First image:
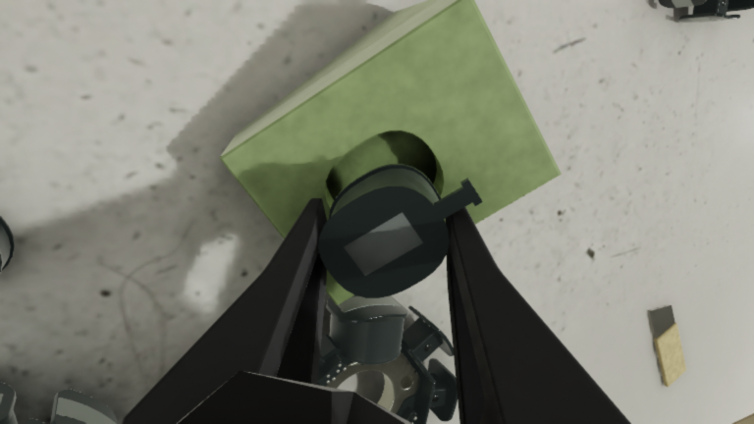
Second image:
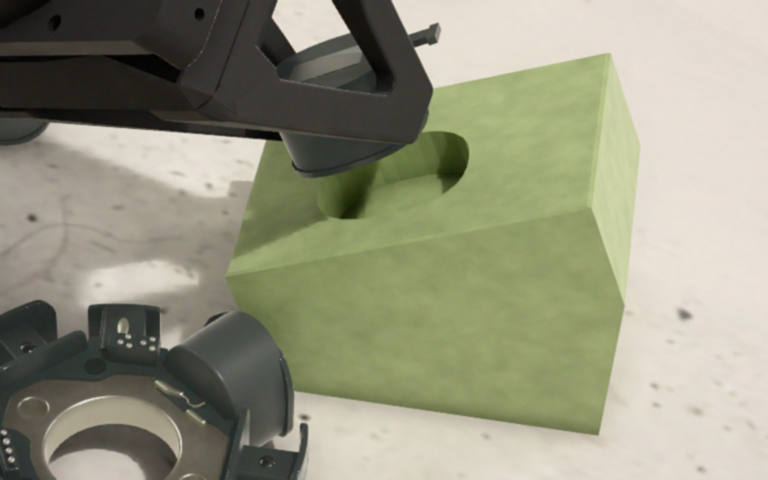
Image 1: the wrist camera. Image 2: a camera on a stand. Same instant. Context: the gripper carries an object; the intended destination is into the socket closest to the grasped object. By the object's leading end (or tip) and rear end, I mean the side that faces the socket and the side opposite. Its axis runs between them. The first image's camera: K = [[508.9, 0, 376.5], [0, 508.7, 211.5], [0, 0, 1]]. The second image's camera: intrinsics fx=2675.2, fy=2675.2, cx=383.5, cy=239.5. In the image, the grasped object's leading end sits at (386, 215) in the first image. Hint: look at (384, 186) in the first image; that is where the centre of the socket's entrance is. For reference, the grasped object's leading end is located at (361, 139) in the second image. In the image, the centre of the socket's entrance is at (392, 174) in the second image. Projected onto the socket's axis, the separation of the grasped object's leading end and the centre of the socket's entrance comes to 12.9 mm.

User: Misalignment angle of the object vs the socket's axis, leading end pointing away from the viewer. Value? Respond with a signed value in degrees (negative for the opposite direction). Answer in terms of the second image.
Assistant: -7
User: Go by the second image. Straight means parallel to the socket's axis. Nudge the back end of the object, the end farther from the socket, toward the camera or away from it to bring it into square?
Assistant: Toward the camera
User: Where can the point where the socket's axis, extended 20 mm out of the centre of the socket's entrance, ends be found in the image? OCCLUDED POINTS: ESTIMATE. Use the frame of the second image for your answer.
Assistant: (365, 104)
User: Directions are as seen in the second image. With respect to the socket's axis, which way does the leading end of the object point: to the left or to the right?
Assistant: Right
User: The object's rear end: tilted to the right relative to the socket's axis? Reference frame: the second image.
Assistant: No
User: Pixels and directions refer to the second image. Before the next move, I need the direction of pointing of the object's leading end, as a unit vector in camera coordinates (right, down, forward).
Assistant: [0.39, 0.82, 0.43]
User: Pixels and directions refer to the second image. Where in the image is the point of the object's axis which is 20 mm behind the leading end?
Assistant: (326, 66)
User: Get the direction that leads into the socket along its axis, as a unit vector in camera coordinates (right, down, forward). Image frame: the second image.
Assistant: [0.31, 0.79, 0.53]
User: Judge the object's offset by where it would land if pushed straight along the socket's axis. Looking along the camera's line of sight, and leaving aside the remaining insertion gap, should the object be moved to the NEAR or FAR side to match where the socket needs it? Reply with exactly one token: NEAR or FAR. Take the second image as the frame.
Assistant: FAR
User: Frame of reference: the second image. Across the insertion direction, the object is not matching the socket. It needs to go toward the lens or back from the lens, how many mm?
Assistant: Back from the lens, 2 mm.
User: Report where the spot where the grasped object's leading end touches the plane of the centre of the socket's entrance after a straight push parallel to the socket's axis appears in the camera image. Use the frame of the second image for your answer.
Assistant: (379, 185)
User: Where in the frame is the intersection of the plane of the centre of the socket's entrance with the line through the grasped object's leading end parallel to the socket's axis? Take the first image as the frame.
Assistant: (382, 199)
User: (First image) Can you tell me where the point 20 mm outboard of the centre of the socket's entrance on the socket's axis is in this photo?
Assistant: (391, 211)
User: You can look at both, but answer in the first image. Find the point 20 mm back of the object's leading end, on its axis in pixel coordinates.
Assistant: (383, 244)
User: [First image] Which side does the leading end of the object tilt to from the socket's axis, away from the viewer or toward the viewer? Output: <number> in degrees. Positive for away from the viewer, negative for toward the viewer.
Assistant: 3
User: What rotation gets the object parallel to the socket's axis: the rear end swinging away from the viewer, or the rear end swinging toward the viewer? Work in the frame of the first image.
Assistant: Away
